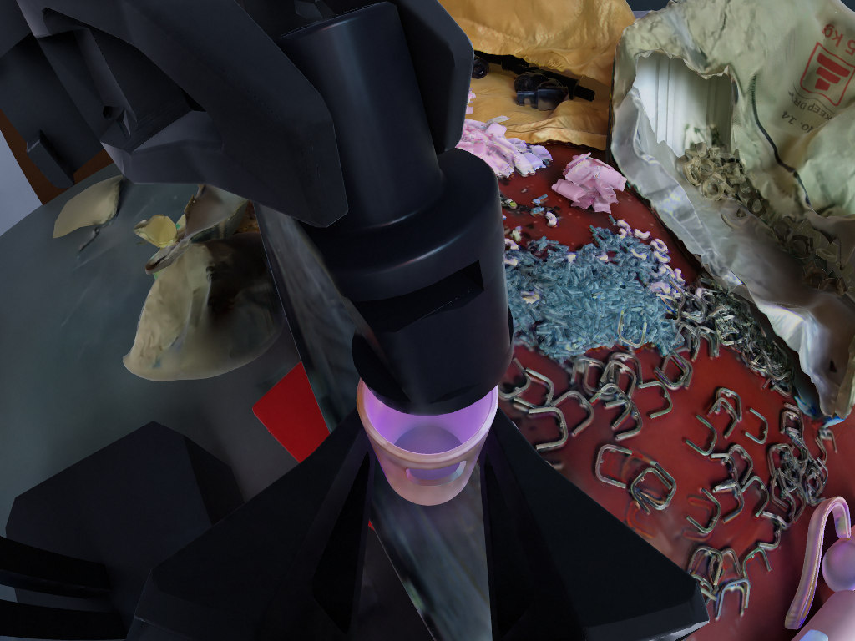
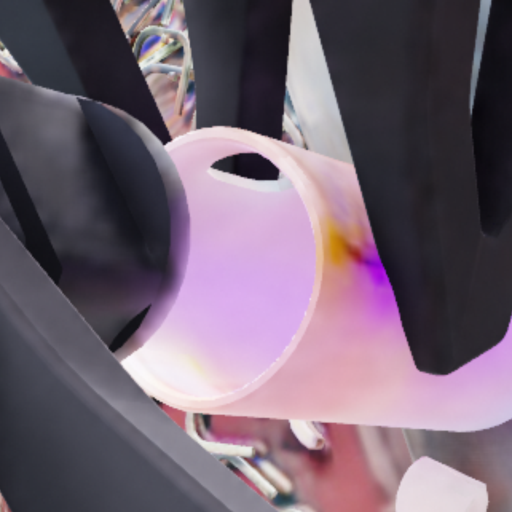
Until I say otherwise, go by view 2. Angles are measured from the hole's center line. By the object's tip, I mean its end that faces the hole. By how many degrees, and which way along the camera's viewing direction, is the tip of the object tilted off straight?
13° away from the camera
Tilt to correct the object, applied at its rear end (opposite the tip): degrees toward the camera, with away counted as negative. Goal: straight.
-13°
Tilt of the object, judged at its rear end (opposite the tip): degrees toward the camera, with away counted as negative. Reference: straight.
13°
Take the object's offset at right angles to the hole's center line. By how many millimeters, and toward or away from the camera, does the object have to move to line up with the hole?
1.6 mm toward the camera.
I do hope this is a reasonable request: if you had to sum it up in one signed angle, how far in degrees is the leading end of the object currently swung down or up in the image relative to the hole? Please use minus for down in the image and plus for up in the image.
+3°
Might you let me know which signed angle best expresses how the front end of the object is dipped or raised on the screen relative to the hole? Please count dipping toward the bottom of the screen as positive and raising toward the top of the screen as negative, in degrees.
-3°
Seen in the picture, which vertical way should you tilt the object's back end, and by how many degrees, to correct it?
Up, 3°
